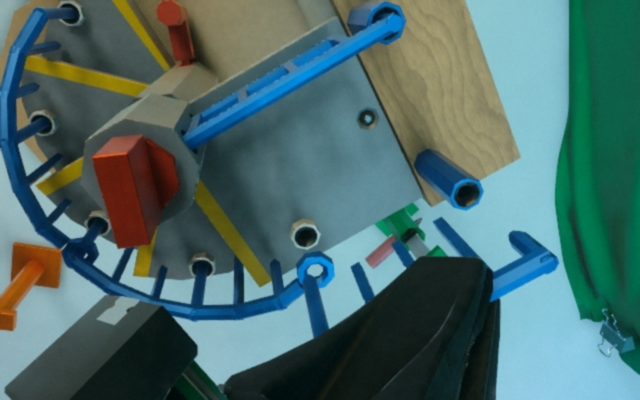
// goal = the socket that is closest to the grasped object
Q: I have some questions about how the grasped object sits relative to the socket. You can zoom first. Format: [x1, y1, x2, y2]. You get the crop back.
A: [260, 240, 360, 340]
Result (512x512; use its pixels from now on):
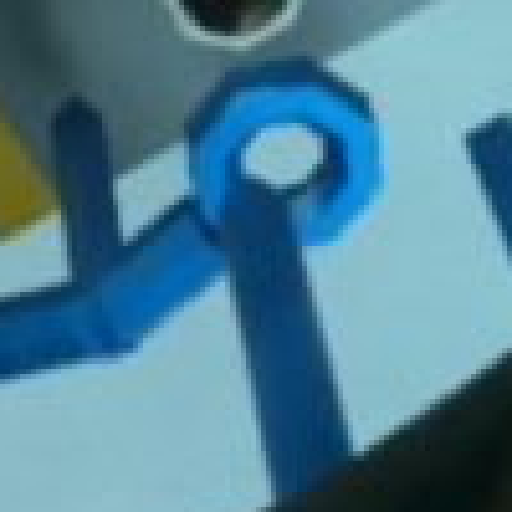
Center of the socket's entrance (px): (287, 169)
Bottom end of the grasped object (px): (248, 189)
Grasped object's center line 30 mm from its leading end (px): (301, 420)
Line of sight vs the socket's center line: 32.6°
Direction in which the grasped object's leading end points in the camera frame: [-0.15, -0.38, 0.91]

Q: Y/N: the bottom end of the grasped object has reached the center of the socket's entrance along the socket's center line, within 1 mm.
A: No
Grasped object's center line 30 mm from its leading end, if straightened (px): (307, 420)
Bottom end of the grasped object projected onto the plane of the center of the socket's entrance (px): (236, 144)

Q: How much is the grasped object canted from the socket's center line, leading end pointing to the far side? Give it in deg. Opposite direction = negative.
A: 0.3

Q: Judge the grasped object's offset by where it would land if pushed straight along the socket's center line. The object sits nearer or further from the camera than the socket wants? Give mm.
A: Nearer, 4 mm.

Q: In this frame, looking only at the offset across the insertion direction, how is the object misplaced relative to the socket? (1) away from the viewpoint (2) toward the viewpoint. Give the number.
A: 2
